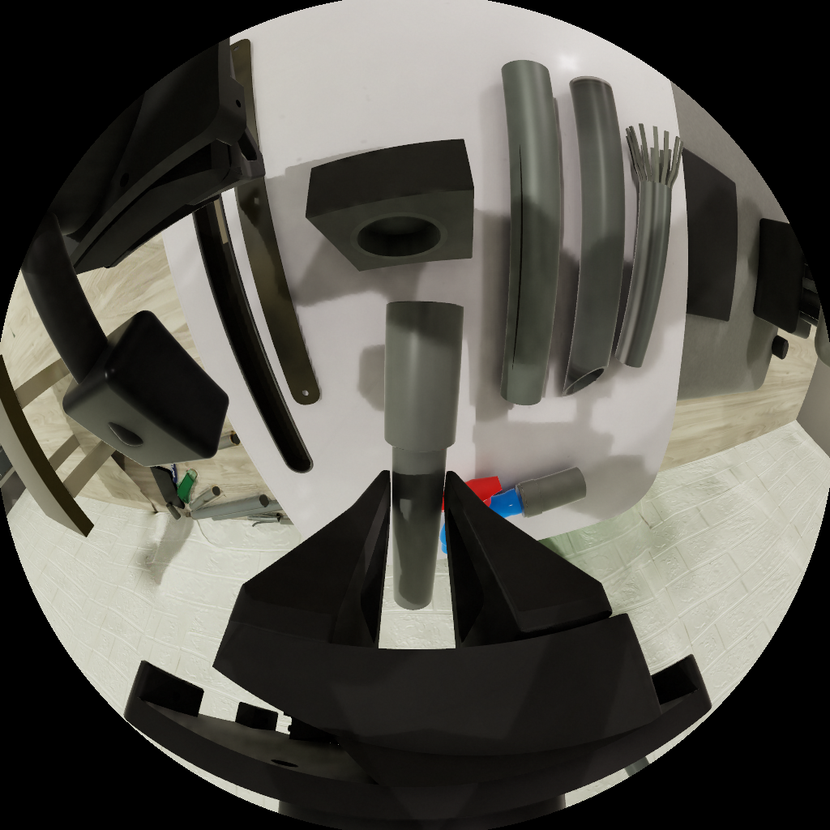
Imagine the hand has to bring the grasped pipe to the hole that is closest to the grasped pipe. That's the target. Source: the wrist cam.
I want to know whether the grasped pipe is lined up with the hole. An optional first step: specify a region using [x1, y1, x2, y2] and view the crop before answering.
[120, 110, 630, 620]
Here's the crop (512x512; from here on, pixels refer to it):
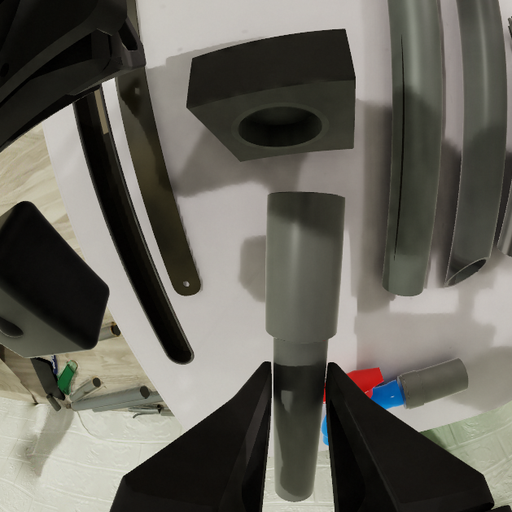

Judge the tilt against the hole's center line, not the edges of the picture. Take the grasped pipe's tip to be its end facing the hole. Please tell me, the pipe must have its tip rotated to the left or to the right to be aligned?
To the left.

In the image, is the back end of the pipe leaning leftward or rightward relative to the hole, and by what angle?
Leftward, 5°

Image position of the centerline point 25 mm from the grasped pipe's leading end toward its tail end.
[303, 267]

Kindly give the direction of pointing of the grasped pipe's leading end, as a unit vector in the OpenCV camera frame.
[0.03, -0.96, -0.28]

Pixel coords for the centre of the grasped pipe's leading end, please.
[306, 195]

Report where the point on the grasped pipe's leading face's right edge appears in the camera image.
[345, 197]

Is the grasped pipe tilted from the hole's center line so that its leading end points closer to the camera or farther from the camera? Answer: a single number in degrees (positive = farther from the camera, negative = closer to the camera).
-12

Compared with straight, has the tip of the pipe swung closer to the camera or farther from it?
closer

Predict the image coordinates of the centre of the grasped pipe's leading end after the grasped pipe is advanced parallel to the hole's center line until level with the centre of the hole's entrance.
[301, 127]

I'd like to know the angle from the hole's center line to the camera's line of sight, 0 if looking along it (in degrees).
60

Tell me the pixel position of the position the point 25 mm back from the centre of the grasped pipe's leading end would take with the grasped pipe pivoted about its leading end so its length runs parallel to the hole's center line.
[310, 268]

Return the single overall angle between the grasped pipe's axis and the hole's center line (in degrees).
13
